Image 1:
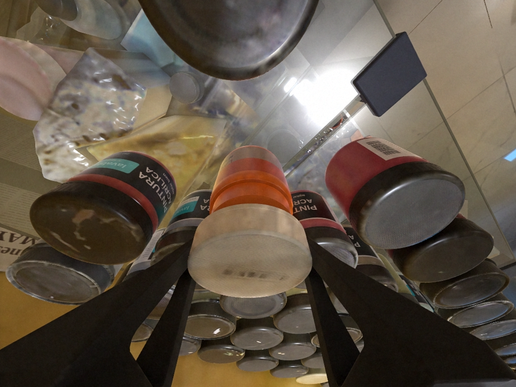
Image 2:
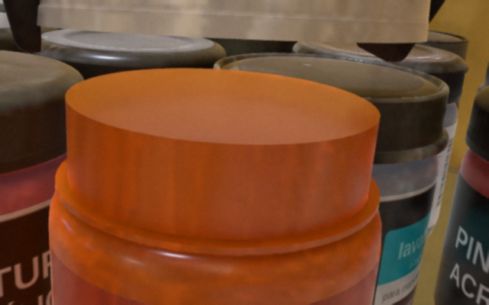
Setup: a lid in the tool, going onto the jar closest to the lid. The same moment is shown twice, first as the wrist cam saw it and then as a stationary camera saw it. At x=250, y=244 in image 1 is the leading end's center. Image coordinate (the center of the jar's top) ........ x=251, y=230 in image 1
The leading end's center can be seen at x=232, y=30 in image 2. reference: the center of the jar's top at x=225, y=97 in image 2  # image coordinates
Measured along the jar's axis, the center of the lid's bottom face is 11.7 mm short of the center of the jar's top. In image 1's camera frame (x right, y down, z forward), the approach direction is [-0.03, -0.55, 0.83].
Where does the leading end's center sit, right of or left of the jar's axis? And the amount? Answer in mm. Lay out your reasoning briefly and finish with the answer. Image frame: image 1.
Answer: Leading end at x=250, y=244, jar at x=251, y=230
Gap along the axis ≈ 11.7 mm
Pushed straight on, it lands at x=250, y=230
Its miss has a component of 0.9 px left
Scale that way ≈ 1.55 px/mm
Offset = 0.9 / 1.55 = 0.6 mm
Answer: 0.6 mm left

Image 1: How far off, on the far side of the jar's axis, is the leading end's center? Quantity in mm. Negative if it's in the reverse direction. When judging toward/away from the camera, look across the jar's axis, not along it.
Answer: -0.1

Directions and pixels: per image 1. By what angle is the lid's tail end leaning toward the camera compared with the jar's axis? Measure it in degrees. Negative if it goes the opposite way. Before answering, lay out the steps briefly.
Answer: Leading end at x=250, y=244
10 mm back along its center line: x=250, y=259
If it were straight, that would be at x=250, y=258
The difference has a component of 1.0 px away from the camera
At about 1.17 px/mm, that's 1.0 / 1.17 = 0.9 mm
Its tail end leans asin(0.9 / 10) = 5° that way, so its leading end points toward the camera
Answer: -5
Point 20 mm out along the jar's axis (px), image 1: x=251, y=256
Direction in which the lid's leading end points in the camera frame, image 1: [-0.03, -0.62, 0.78]
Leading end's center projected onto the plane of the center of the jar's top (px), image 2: x=228, y=97
